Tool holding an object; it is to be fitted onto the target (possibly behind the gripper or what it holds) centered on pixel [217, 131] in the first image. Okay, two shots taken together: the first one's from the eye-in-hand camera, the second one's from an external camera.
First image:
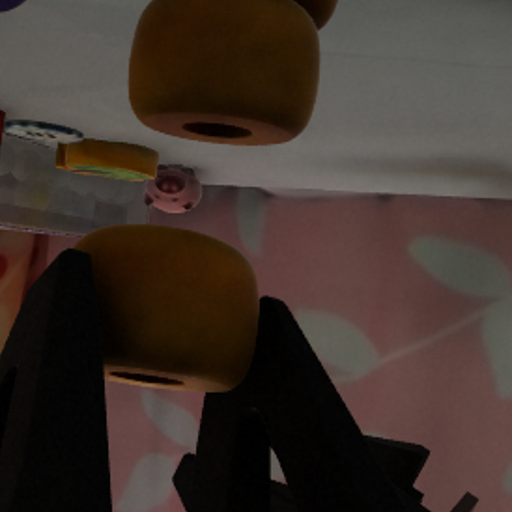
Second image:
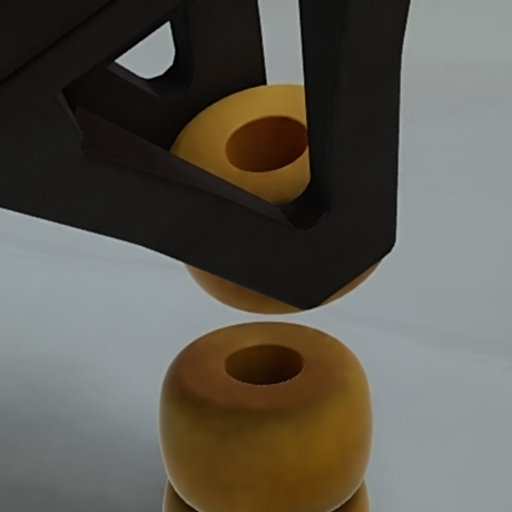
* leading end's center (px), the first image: (165, 250)
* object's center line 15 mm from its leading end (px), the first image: (150, 353)
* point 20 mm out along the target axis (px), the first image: (202, 263)
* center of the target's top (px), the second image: (263, 363)
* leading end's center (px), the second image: (292, 252)
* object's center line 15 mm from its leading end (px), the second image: (271, 164)
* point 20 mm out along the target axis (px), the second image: (259, 230)
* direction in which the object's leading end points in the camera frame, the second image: [0.20, 0.70, 0.69]
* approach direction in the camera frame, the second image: [0.05, 0.85, 0.53]
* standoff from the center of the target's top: 18.6 mm
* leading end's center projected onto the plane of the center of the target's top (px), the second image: (295, 377)
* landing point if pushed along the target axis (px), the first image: (180, 126)
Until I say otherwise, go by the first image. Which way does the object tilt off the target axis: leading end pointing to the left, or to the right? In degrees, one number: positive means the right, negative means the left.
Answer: 1
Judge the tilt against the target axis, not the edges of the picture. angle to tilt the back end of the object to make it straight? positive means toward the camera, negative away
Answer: -16°
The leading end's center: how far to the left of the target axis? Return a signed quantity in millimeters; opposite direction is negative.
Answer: 5.6
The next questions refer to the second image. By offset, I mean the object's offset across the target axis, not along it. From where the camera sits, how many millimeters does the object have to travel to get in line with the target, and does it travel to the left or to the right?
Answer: 4.1 mm, to the left
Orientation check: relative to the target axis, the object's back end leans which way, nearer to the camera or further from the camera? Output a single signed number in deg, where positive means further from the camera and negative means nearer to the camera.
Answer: -13
